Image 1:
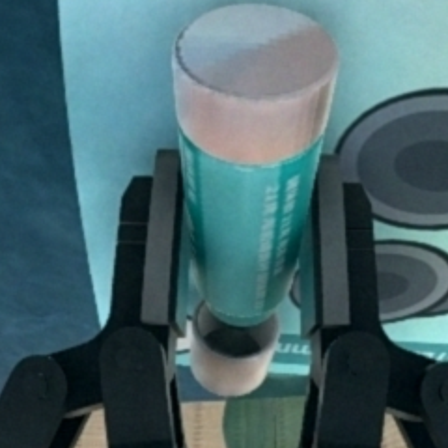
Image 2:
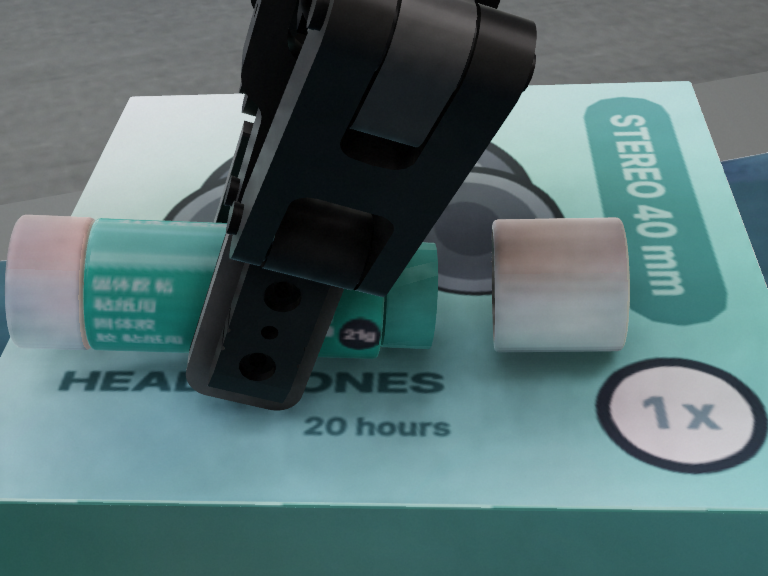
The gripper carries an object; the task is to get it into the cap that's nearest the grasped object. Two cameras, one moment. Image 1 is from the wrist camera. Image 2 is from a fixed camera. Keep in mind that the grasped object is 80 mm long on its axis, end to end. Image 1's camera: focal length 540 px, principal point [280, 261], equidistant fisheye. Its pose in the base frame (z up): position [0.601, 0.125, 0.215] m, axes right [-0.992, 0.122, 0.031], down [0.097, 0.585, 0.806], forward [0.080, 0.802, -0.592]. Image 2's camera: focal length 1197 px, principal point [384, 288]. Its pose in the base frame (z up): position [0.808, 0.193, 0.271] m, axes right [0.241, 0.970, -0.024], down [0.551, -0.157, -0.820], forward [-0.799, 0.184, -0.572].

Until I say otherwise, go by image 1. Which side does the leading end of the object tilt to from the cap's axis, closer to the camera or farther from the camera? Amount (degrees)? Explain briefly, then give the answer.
If it were straight, the object would be seen about 35° from end-on
It's seen about 28° from end-on
Its tail end leans 35 - 28 = 7° closer to the camera, so its leading end points farther from the camera
Final answer: 7° farther
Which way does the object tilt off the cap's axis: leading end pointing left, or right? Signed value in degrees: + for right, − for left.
4
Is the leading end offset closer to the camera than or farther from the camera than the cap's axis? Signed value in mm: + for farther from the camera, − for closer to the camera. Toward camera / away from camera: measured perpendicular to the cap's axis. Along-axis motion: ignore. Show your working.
Image 1: leading end at [242, 291], cap at [236, 321]
Image 2: leading end at [432, 295], cap at [493, 285]
Let g be the gap along the axis, d the offset away from image 1's camera, and s the offset to the right in image 1
s ≈ -0.1 mm
In image 1 it looks 8.4 mm out along the axis: 0.53 g + 0.85 d = 8.4
In image 2 it looks 12.0 mm out along the axis: 1.0 g + 0.02 d + 0.02 s = 12.0
Solving: g = 12.0 mm, d = 2.4 mm
Final answer: 2.4
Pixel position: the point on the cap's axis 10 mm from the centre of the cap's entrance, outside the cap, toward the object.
[240, 302]
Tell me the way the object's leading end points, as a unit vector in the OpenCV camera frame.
[-0.08, 0.51, 0.86]
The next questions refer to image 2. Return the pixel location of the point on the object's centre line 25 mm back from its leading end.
[304, 291]
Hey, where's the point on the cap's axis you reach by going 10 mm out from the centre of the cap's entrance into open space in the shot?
[441, 286]
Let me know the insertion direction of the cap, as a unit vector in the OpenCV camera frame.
[1.00, -0.01, -0.07]
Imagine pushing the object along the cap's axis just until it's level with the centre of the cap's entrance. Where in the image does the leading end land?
[493, 295]
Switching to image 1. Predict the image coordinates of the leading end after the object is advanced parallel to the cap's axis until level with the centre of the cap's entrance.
[238, 314]
